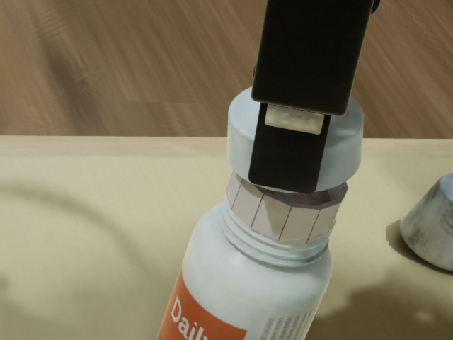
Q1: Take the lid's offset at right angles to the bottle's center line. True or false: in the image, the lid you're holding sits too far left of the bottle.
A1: True
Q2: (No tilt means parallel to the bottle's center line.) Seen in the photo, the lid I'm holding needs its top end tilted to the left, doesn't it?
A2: No
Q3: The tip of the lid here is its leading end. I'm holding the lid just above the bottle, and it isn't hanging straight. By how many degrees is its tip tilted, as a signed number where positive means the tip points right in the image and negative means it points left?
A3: 15°
